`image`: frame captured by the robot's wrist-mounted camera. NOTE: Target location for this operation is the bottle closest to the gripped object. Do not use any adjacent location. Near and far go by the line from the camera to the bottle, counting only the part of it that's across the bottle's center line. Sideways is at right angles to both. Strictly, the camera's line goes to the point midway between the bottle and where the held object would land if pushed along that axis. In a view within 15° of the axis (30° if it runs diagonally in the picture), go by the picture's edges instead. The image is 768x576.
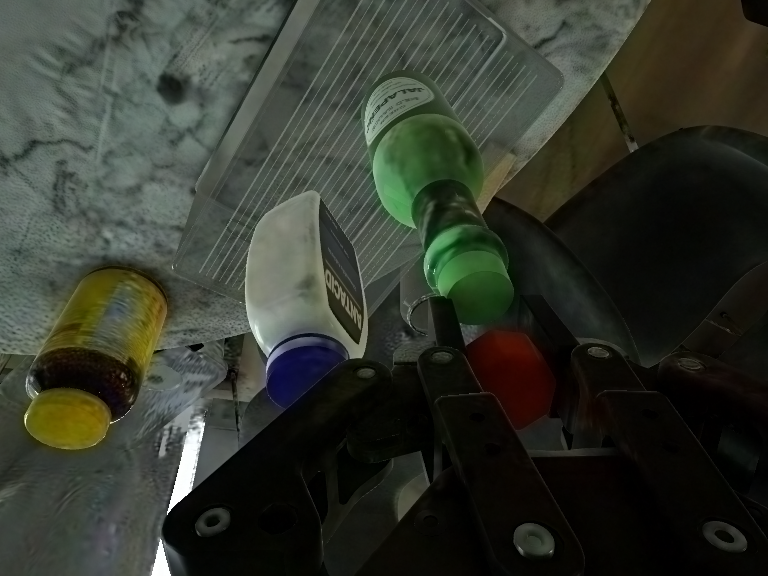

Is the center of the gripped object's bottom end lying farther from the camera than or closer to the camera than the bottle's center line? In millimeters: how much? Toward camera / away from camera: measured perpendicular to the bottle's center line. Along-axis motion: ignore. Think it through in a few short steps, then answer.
Leading end at (499, 367), bottle at (479, 299)
Gap along the axis ≈ 25.7 mm
Pushed straight on, it lands at (476, 309)
Its miss has a component of 8.1 px farther from the camera
Scale that way ≈ 2.37 px/mm
Offset = 8.1 / 2.37 = 3.4 mm
So: 3.4 mm farther
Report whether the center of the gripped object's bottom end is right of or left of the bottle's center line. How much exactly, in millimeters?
2.1 mm left
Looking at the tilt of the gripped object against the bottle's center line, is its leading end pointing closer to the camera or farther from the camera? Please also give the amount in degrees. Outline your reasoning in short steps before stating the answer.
If it were straight, the gripped object would be seen about 49° from end-on
It's seen about 34° from end-on
Its rear end leans 49 - 34 = 15° closer to the camera, so its leading end points farther from the camera
So: 15° farther
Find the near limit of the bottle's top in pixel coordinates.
(469, 273)
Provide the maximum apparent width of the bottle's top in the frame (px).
71
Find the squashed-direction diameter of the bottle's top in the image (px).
52
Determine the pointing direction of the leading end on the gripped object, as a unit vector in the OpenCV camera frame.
[-0.01, -0.39, 0.92]
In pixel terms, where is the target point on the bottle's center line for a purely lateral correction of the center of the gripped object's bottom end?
(504, 357)
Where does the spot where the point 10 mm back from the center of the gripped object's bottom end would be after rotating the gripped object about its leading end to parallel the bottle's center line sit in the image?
(510, 395)
